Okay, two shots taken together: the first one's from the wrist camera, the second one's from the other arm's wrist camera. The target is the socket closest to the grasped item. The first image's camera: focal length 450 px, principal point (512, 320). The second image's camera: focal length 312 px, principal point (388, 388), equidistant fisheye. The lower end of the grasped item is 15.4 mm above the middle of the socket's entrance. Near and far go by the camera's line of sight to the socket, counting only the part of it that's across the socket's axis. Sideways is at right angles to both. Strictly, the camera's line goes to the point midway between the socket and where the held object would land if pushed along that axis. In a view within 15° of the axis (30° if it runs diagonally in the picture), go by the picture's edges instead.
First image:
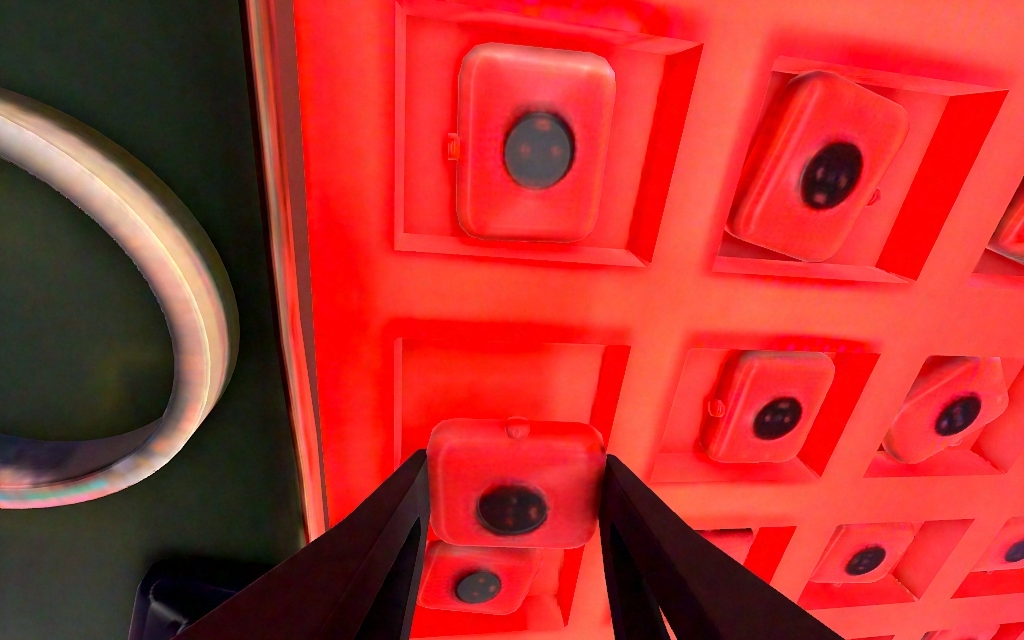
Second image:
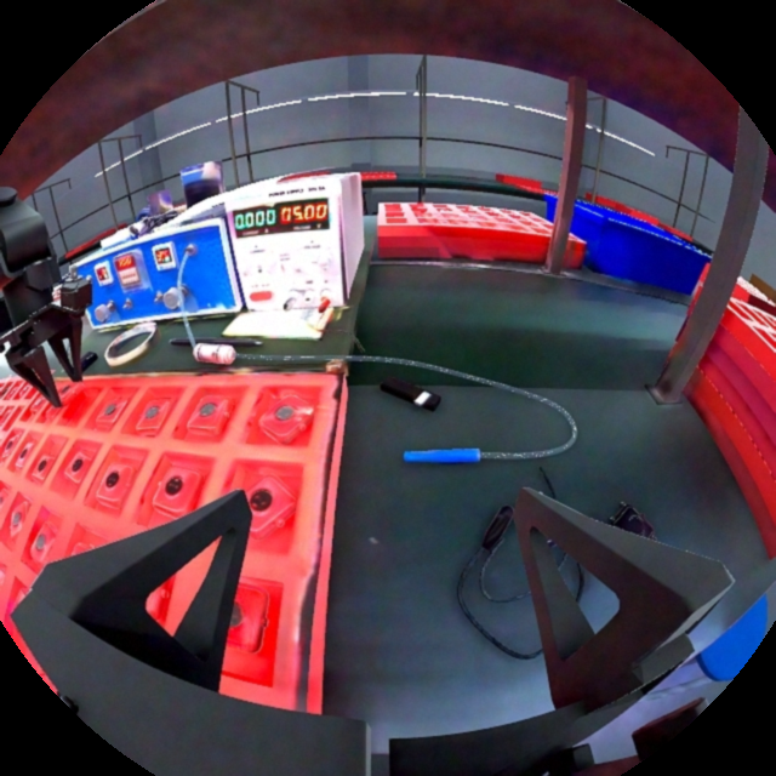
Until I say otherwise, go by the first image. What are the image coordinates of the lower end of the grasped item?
(515, 473)
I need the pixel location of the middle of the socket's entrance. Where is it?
(508, 418)
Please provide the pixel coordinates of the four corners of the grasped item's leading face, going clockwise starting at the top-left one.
(428, 413), (606, 419), (591, 526), (435, 521)
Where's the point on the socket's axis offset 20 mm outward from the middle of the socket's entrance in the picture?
(519, 470)
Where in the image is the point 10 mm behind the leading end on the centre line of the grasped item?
(514, 505)
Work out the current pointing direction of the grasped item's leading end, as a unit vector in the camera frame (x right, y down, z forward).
[0.02, -0.41, 0.91]
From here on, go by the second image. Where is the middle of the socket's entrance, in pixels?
(77, 406)
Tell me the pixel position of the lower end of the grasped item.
(69, 397)
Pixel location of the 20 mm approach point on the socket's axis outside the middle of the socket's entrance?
(69, 394)
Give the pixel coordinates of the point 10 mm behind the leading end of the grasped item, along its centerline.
(65, 390)
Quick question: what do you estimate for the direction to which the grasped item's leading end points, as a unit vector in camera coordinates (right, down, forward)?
[0.03, 0.83, 0.55]
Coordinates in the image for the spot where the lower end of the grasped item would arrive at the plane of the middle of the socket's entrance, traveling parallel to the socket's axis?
(75, 406)
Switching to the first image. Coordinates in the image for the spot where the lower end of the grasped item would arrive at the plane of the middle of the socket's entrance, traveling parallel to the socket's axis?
(507, 434)
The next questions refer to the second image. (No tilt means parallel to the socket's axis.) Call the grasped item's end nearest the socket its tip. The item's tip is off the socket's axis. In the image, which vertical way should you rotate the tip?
Up
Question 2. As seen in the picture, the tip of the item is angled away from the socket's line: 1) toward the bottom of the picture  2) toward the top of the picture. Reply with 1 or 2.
1
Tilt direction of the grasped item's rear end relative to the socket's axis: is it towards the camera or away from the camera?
away
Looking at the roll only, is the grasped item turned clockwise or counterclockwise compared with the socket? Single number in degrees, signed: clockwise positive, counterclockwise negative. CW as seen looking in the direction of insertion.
-5
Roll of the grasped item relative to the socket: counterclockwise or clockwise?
counterclockwise
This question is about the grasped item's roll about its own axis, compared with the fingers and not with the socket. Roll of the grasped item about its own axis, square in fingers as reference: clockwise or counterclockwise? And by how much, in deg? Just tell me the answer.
0°
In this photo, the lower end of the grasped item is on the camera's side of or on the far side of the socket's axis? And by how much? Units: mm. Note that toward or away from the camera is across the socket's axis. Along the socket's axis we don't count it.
far side, 5 mm
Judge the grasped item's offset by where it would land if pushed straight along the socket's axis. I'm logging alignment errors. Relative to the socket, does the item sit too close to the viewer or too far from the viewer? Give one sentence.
It sits too far from the viewer.
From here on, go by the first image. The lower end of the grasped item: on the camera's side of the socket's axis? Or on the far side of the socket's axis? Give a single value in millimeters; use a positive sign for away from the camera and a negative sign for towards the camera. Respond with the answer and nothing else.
+5
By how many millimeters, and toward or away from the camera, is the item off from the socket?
5 mm away from the camera.
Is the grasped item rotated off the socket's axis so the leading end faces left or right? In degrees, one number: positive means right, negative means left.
+9
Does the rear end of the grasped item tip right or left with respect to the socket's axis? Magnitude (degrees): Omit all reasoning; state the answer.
left, 9°
